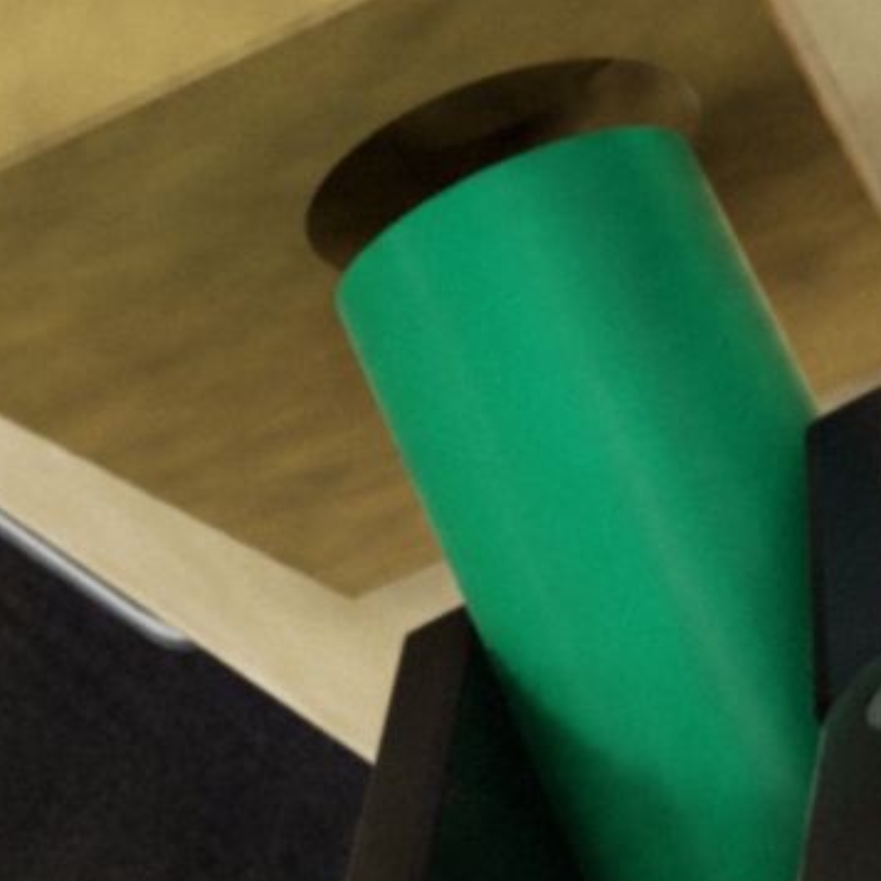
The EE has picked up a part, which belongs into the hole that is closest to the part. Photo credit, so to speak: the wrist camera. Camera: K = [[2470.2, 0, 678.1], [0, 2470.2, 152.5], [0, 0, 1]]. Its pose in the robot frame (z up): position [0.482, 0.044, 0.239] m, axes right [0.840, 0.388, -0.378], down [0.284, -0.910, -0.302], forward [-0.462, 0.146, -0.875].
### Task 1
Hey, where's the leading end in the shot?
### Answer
[514, 225]
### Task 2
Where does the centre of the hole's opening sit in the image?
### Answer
[506, 176]
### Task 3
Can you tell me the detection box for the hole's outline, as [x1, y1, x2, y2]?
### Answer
[307, 57, 700, 281]
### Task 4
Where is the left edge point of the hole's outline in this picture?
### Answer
[310, 246]
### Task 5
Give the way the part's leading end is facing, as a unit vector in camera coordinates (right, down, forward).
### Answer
[-0.42, -0.85, 0.32]
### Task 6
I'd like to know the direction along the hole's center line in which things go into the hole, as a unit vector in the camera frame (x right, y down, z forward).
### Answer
[-0.33, -0.84, 0.43]
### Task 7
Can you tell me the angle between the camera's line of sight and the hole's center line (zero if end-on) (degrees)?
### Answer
63°
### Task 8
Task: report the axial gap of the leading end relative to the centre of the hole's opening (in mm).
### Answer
4.1 mm
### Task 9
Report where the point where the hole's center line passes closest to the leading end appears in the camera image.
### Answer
[523, 221]
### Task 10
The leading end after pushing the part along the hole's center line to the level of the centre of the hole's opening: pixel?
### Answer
[497, 180]
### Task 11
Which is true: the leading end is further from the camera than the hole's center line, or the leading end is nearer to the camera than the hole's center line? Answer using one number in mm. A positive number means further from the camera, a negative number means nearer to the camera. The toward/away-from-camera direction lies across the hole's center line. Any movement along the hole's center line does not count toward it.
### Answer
0.2
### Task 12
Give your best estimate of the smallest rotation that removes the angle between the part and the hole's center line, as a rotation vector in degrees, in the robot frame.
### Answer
[-6, -6, -3]
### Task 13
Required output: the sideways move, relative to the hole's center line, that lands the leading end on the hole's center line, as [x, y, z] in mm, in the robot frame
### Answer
[0.5, 0.5, -0.1]
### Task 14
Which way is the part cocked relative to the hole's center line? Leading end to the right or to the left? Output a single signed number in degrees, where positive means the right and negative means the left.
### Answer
-5
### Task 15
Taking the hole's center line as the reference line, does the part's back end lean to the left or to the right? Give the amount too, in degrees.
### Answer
Right, 5°
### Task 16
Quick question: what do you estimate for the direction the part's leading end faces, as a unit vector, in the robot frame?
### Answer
[-0.74, 0.66, 0.14]
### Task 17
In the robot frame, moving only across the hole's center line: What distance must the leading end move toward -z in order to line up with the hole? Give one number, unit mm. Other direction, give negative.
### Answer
0.1
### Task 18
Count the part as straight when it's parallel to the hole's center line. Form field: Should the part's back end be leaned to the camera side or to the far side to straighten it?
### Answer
The back end should be leaned 7° to the camera side.
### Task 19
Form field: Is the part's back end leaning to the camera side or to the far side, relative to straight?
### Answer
The back end leans 7° to the far side.
